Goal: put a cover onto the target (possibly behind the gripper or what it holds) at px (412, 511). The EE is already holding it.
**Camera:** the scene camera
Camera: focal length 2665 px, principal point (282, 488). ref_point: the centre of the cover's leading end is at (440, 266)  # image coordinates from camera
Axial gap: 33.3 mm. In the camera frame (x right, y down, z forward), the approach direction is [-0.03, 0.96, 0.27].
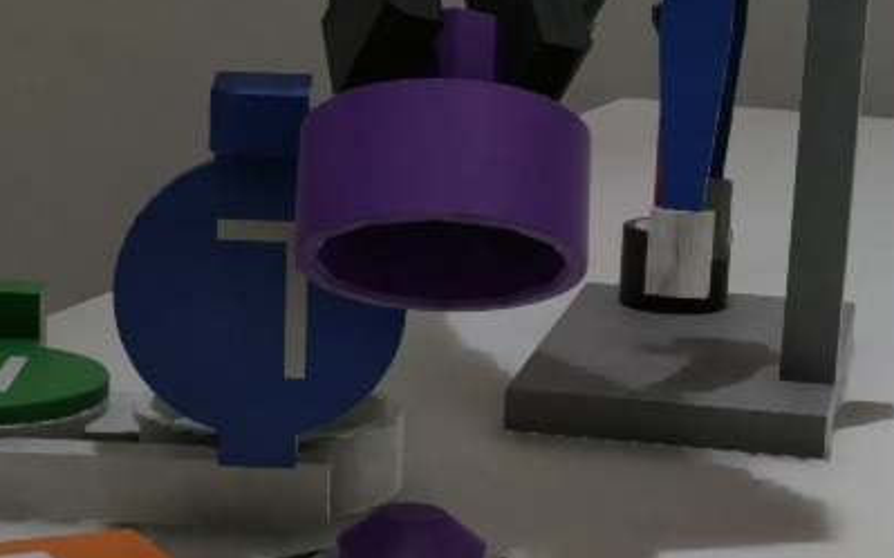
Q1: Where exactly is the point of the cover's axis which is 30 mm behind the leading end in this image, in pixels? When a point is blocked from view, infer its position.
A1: (449, 50)
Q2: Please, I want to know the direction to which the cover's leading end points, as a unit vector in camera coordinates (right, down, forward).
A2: [-0.06, 0.97, -0.25]
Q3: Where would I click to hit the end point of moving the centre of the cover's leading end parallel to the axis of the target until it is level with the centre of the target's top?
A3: (429, 514)
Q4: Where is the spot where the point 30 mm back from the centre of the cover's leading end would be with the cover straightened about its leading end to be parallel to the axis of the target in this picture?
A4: (450, 31)
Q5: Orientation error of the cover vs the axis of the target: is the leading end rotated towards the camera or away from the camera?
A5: towards
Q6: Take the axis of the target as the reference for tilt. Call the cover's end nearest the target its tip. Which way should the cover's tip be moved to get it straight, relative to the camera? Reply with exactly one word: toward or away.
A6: away
